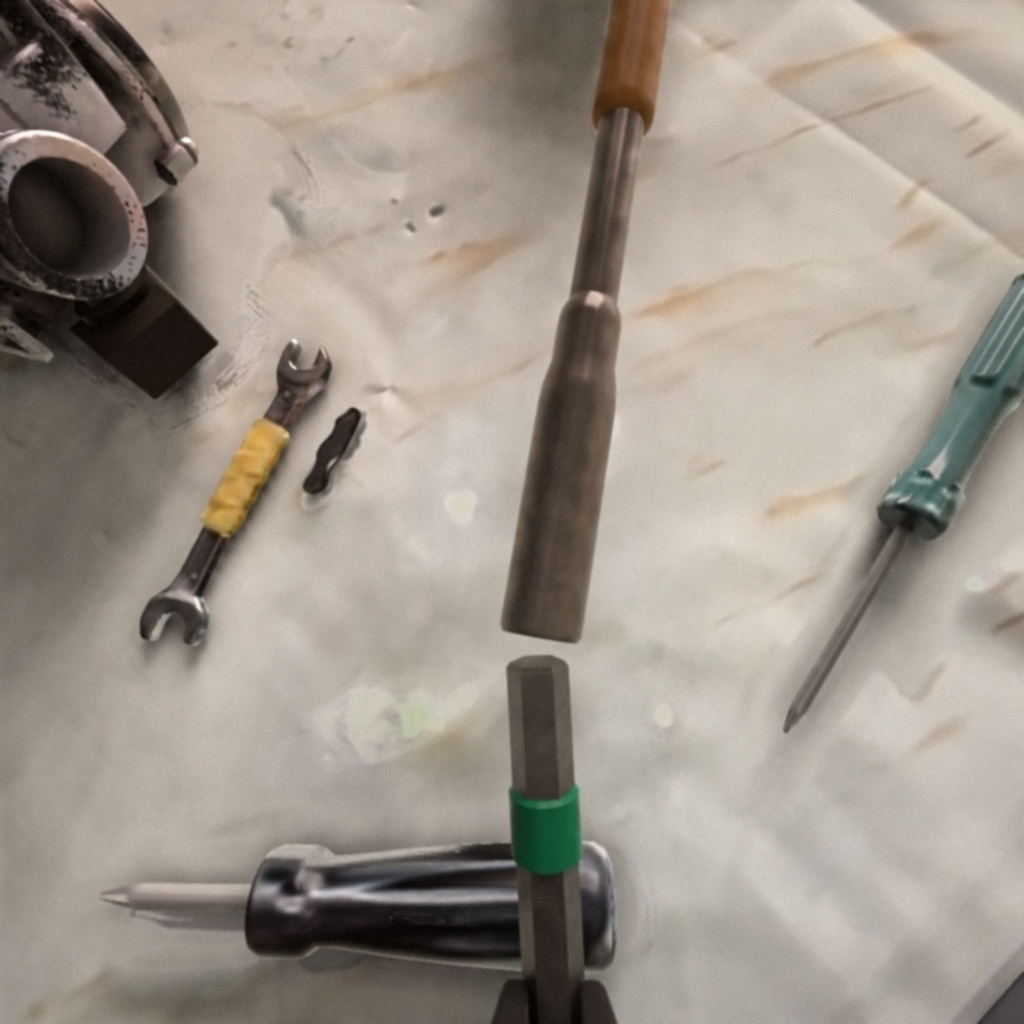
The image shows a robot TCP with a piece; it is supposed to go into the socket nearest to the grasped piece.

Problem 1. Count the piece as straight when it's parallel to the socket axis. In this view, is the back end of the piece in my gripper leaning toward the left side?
No
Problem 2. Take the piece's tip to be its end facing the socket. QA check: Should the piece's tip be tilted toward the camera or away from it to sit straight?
The tip should be tilted 11° away from the camera.
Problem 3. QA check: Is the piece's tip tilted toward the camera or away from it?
The tip is tilted 11° toward the camera.
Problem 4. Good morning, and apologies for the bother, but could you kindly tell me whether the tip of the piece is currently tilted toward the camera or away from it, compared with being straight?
Toward
